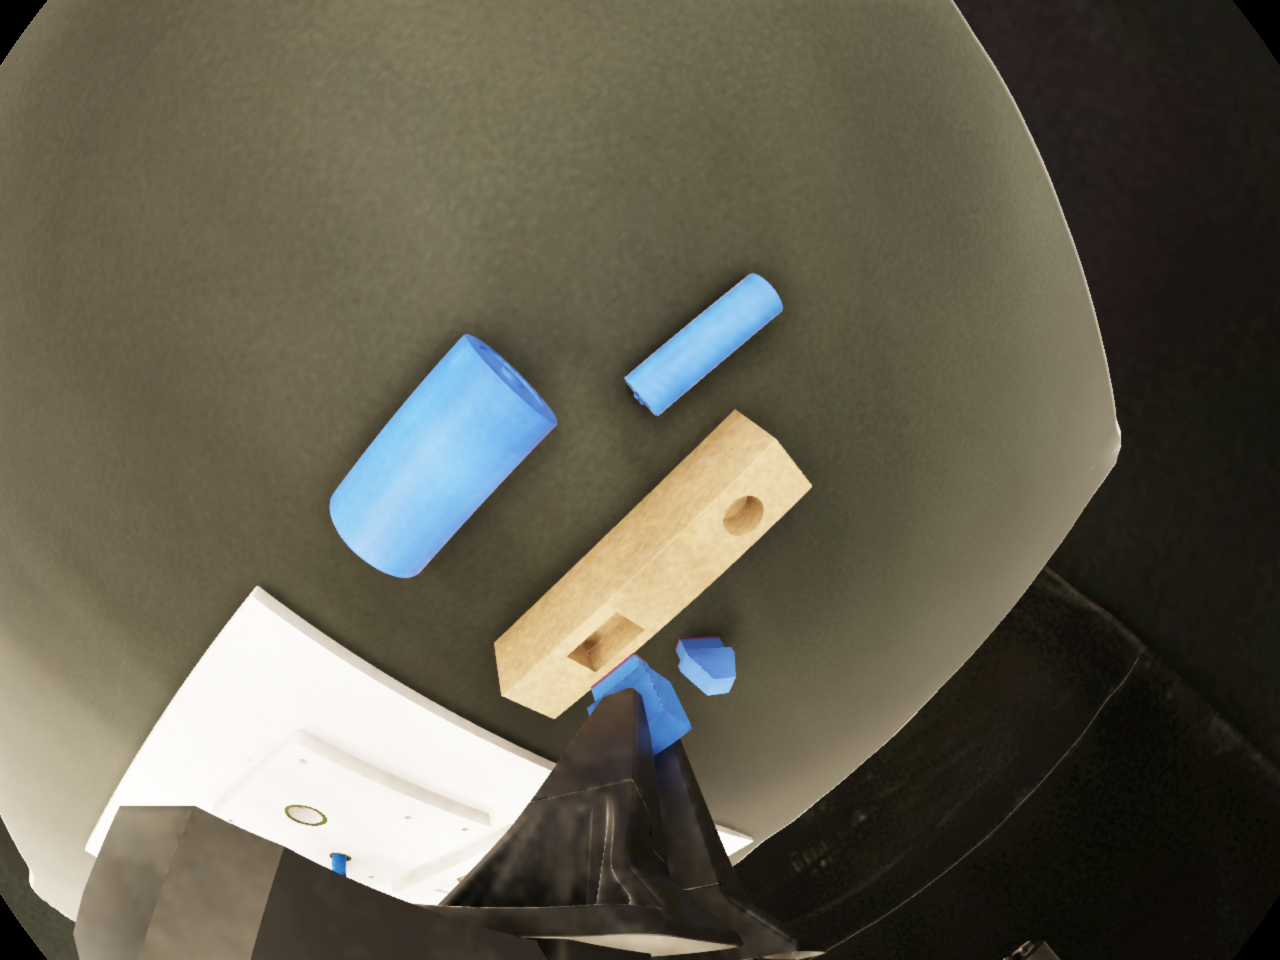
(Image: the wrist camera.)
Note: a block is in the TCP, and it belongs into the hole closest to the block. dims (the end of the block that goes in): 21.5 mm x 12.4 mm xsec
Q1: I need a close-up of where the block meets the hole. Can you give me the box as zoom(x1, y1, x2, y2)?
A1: zoom(530, 580, 670, 720)
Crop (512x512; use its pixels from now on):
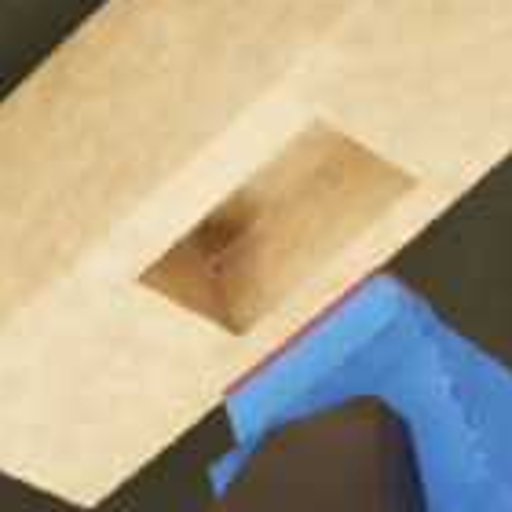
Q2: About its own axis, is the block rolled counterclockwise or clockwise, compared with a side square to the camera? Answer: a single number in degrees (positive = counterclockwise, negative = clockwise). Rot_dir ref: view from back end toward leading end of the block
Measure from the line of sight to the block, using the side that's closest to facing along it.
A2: 26
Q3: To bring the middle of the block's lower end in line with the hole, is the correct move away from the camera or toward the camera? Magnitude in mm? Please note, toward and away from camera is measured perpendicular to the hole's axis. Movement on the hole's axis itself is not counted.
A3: 2.0 mm away
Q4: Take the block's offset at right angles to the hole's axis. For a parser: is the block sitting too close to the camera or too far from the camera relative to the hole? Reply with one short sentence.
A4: It is too close to the camera.
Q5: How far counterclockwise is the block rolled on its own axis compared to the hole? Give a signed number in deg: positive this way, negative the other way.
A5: -3
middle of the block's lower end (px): [331, 351]
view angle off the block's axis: 45°
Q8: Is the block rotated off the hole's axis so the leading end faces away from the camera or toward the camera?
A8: away
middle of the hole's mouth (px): [277, 232]
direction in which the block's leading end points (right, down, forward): [-0.28, -0.36, 0.89]
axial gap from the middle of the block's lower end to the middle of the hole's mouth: 16.8 mm
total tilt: 5°
